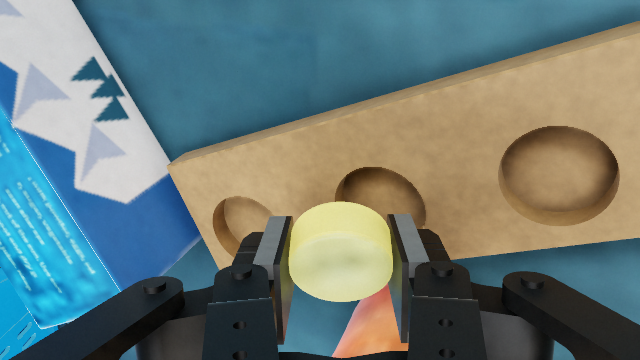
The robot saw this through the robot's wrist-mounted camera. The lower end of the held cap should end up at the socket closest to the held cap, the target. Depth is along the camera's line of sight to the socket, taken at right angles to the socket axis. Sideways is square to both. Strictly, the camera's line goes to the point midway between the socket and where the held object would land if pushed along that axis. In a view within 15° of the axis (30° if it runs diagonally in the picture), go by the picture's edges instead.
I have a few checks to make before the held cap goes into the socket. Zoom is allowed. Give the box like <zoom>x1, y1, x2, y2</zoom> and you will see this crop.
<zoom>310, 100, 500, 290</zoom>
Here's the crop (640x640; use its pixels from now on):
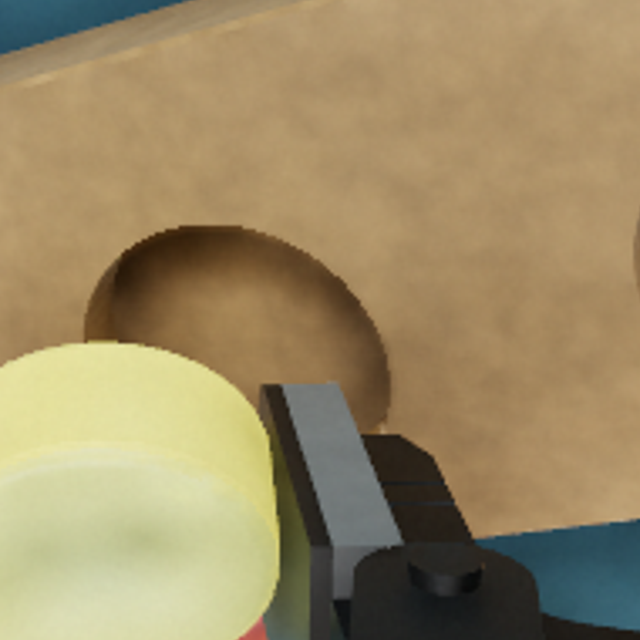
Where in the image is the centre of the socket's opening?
[231, 368]
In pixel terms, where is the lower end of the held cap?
[103, 456]
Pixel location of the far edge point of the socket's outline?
[163, 473]
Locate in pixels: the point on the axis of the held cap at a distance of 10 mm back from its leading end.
[103, 543]
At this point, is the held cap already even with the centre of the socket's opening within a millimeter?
No
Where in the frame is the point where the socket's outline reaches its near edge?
[307, 253]
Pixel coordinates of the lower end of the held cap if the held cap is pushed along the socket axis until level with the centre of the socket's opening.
[173, 353]
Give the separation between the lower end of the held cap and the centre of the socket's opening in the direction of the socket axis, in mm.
19.0
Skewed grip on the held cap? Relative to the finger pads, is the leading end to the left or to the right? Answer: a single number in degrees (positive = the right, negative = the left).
1.2
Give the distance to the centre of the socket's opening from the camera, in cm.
17.9 cm
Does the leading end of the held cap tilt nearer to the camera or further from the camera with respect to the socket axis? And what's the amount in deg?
2.7° nearer
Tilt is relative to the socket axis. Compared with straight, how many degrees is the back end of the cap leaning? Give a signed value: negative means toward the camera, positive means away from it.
+2.7°
